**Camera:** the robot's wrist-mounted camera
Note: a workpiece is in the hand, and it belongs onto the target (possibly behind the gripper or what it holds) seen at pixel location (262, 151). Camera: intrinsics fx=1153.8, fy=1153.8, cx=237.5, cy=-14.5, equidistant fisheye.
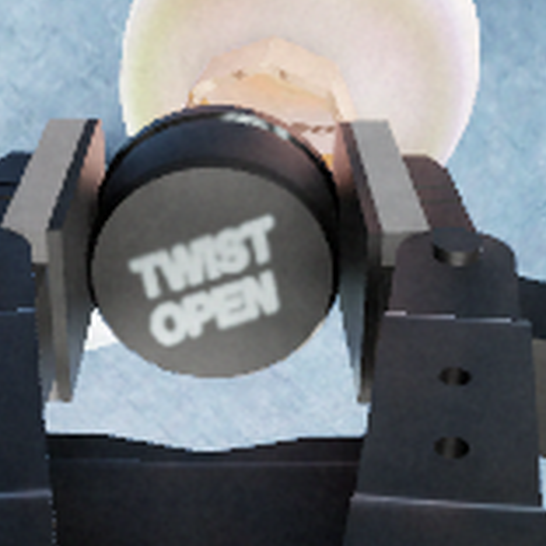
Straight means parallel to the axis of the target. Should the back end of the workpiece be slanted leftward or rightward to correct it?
It should be slanted leftward.

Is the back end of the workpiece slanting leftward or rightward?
It slants rightward.

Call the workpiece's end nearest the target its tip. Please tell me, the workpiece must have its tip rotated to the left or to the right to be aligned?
To the right.

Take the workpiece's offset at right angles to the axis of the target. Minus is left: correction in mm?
2.8 mm

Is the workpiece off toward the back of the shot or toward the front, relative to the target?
Toward the back
